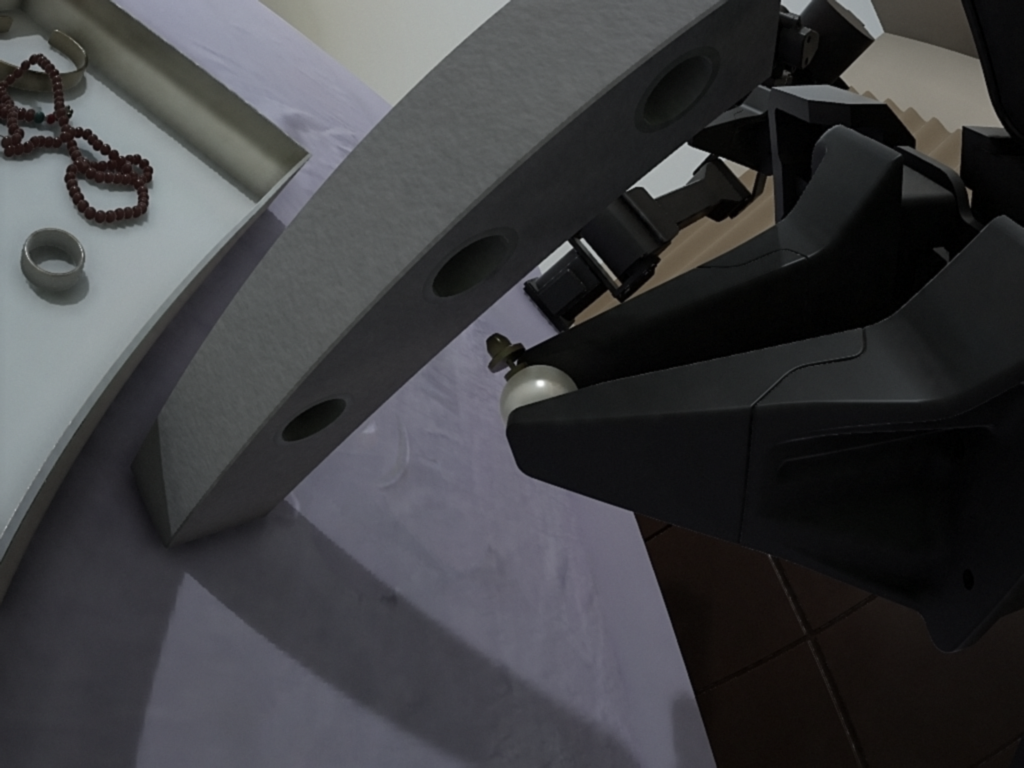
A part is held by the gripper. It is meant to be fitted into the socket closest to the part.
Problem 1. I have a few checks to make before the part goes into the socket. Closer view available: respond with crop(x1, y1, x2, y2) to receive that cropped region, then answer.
crop(340, 150, 590, 400)
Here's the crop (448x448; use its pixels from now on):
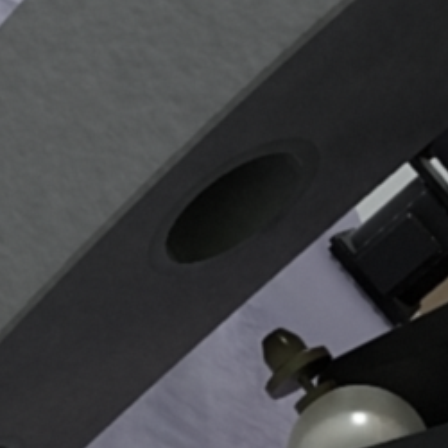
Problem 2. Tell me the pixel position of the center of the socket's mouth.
[235, 209]
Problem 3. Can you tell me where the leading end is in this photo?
[271, 333]
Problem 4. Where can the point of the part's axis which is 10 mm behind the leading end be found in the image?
[333, 422]
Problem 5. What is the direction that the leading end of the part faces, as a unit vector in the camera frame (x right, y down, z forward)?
[-0.56, -0.80, 0.19]
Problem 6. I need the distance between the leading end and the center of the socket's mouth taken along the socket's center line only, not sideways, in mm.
11.0 mm
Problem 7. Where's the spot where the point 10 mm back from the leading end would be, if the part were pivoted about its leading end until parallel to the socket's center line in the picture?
[334, 421]
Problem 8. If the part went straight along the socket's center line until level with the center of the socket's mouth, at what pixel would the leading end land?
[206, 243]
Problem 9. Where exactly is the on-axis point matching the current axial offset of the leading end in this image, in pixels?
[303, 301]
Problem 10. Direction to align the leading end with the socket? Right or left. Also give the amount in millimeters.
right, 4.1 mm
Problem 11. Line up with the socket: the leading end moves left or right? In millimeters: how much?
right, 4.1 mm
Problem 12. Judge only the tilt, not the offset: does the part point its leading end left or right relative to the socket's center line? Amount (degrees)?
0 degrees
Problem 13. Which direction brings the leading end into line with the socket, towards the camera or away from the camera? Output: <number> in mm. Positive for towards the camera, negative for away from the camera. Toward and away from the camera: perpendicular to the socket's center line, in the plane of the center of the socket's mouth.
+2.4
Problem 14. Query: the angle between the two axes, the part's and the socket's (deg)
1 degree
